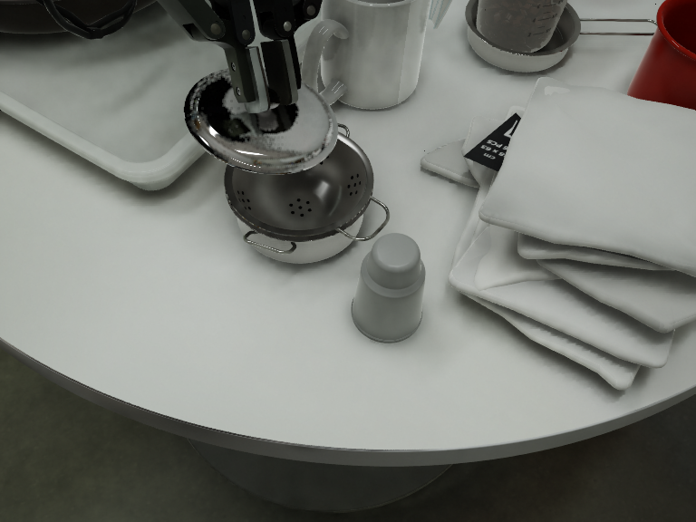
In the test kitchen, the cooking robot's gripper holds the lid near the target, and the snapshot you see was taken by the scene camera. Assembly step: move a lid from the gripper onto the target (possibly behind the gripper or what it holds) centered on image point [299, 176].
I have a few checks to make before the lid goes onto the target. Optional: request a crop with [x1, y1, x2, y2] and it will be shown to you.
[50, 0, 470, 420]
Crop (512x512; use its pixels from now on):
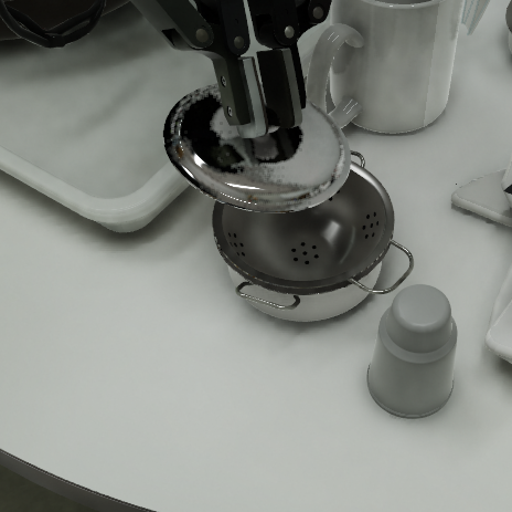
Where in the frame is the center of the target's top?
(303, 215)
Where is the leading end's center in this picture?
(259, 144)
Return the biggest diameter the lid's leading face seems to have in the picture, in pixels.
190
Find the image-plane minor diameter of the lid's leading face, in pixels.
126
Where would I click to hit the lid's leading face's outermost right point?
(350, 155)
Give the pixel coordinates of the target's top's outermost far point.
(298, 150)
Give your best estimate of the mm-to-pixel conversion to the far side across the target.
1.4
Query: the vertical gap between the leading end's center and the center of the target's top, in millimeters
41.8
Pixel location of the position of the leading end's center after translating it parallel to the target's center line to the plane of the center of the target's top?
(264, 200)
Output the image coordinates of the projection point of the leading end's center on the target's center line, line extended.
(302, 160)
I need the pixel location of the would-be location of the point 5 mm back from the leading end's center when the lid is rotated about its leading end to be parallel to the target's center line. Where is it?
(258, 137)
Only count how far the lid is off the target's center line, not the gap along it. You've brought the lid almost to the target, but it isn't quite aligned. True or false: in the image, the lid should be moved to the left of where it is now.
False
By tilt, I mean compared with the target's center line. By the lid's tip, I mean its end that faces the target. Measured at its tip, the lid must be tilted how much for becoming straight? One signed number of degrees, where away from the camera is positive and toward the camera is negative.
+2°
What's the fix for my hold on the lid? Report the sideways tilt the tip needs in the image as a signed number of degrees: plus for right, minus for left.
12°
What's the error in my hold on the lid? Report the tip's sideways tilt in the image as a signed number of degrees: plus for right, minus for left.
-12°
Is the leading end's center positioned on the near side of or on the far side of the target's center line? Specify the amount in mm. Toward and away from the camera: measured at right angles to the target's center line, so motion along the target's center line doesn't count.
12.5 mm to the far side
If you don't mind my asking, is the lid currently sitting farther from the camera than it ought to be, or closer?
farther
